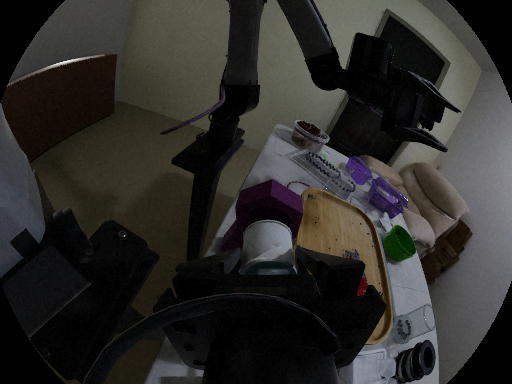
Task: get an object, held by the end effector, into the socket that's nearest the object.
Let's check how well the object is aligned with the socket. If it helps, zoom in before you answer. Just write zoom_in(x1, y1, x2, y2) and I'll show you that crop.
zoom_in(220, 180, 350, 310)
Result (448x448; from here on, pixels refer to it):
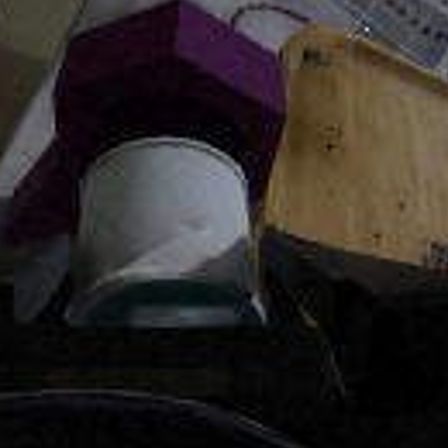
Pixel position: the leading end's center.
[163, 198]
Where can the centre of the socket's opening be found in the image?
[164, 151]
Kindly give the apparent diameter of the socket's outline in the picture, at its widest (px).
162 px
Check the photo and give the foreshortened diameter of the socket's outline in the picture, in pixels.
108 px
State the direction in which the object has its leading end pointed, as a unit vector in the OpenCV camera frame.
[0.04, -0.55, 0.83]
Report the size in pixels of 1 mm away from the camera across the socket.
2.1
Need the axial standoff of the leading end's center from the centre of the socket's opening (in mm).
22.9 mm
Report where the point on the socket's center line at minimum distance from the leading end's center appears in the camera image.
[157, 208]
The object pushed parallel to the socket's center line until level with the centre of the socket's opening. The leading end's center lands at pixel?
[170, 140]
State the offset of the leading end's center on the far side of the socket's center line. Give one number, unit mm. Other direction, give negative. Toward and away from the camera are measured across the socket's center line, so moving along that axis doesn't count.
-5.3
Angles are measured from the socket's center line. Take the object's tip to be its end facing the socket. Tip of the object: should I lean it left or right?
Right.
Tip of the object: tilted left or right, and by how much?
Left by 5.4°
